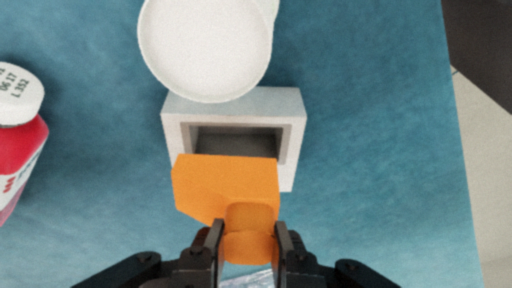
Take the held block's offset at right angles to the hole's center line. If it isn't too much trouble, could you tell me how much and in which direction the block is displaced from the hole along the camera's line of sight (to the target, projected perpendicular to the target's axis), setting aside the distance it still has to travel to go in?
2.3 mm away from the camera
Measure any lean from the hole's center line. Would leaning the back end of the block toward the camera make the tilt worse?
Yes
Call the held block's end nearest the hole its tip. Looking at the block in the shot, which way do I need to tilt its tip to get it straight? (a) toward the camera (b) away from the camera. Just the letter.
a
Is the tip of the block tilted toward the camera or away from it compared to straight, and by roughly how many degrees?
Away from the camera, 8°
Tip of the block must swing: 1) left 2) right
1
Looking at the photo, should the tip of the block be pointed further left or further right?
It should be pointed further left.
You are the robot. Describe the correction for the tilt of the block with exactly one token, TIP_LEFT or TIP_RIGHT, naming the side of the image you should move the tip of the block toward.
TIP_LEFT
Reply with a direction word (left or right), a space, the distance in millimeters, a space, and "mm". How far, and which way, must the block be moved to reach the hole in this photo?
right 5.3 mm
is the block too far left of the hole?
yes
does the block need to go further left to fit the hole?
no
